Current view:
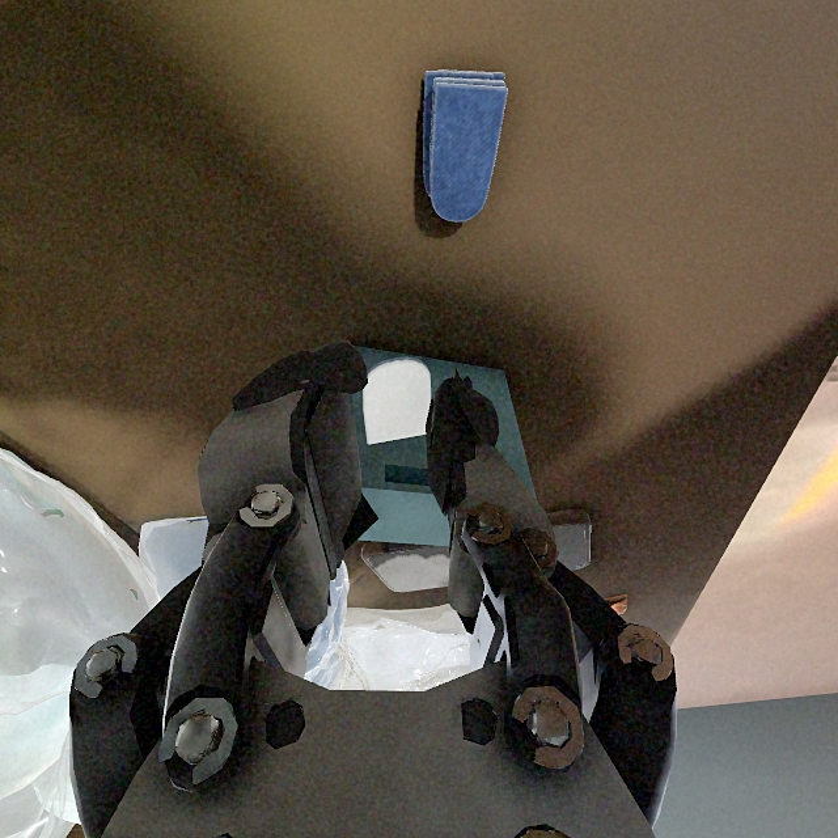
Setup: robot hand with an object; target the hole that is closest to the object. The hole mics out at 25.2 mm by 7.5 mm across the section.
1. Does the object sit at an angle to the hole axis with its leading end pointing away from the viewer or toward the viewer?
away
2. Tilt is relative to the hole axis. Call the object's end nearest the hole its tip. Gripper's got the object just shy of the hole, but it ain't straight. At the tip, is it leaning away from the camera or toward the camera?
Away
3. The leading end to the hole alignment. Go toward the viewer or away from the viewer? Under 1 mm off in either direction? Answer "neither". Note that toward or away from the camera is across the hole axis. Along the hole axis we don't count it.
away
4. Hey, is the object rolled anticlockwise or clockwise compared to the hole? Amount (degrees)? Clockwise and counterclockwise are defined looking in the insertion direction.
11° anticlockwise
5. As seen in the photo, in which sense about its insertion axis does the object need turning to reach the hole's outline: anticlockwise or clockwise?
clockwise
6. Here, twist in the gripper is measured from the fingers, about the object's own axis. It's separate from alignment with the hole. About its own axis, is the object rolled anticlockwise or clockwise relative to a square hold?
anticlockwise
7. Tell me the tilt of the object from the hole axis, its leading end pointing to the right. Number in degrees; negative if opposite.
10
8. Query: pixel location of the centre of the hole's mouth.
[419, 476]
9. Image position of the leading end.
[398, 437]
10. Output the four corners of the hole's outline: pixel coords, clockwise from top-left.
[384, 464], [451, 471], [453, 488], [384, 481]
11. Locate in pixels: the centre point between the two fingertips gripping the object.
[397, 399]
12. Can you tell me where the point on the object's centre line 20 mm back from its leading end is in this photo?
[397, 399]
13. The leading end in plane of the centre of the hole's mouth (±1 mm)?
no
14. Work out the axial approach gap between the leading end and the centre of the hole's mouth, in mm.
24.5
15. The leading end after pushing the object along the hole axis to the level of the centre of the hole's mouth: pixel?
[382, 480]
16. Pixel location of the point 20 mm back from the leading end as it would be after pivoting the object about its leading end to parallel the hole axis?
[414, 392]
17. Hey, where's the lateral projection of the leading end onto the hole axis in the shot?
[438, 433]
